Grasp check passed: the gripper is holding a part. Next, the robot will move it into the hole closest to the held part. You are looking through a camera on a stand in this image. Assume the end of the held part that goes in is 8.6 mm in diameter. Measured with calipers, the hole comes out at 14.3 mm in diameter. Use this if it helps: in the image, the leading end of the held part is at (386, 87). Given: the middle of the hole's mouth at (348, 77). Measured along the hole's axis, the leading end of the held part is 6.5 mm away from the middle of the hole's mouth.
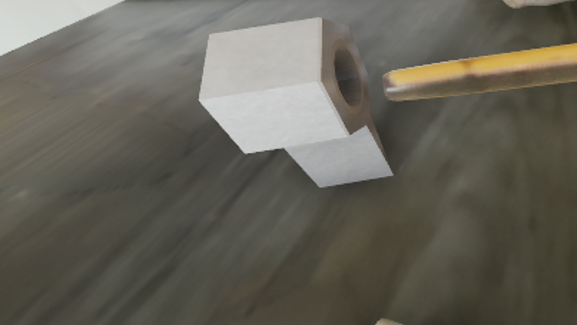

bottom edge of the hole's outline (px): (355, 107)
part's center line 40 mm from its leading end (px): (543, 66)
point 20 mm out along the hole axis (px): (434, 63)
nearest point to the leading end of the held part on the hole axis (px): (377, 72)
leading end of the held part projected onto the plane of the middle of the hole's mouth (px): (360, 91)

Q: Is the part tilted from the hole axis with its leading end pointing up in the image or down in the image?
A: up

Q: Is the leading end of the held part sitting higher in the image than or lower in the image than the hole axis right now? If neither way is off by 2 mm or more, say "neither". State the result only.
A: lower

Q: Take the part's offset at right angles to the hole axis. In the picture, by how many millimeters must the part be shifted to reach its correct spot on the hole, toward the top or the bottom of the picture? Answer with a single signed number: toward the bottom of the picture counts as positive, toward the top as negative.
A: -3.7 mm

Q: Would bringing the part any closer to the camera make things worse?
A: No

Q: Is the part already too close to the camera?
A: No
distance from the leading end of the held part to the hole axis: 6.7 mm
